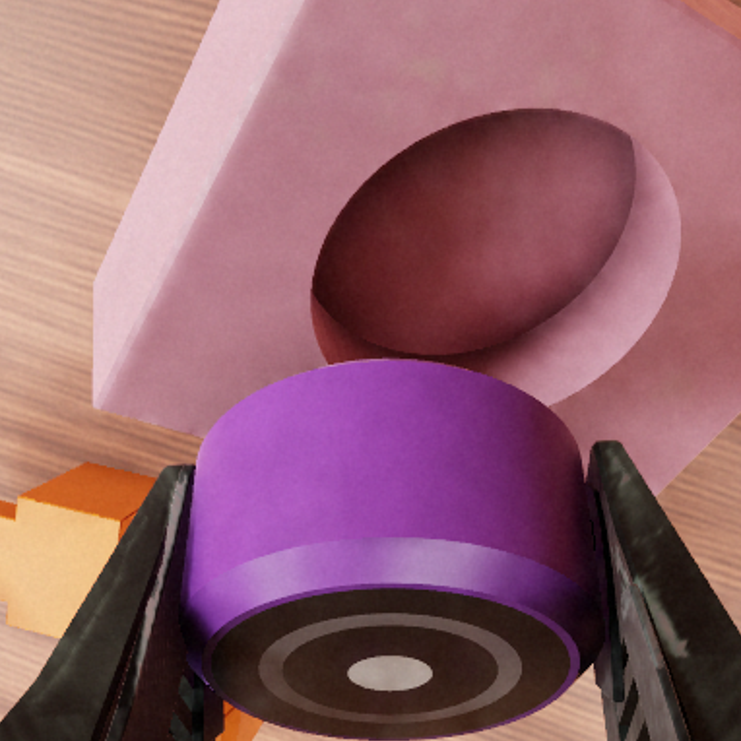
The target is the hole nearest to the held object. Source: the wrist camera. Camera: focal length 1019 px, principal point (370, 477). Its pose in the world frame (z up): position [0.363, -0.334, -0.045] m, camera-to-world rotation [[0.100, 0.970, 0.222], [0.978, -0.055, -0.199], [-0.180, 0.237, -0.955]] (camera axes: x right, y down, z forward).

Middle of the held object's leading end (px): (388, 467)
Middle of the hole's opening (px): (497, 287)
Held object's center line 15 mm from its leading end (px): (389, 575)
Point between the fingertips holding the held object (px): (388, 497)
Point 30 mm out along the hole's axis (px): (570, 452)
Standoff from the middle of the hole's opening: 18 mm
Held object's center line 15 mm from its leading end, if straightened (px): (413, 562)
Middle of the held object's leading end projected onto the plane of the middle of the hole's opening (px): (363, 374)
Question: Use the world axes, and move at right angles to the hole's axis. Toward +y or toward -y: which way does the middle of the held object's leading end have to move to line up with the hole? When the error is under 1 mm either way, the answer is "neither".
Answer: +y
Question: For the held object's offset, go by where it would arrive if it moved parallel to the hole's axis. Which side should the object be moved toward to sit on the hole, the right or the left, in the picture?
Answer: right
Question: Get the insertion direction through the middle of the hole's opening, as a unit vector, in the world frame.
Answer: [-0.56, -0.27, -0.78]
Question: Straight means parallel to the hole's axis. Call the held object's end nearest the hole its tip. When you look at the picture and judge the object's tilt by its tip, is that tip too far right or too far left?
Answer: The tip is too far right.
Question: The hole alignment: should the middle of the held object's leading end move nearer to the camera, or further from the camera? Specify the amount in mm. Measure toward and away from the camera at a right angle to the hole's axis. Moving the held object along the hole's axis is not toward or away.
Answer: 6 mm nearer
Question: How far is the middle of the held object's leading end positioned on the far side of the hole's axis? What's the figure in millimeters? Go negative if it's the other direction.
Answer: 6
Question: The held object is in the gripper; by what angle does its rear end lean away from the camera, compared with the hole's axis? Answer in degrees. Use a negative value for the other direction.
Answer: 5
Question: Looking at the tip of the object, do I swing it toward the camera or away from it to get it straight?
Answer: Away
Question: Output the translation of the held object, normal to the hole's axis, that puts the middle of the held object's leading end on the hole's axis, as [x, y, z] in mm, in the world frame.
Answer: [-9.8, 18.6, 0.6]
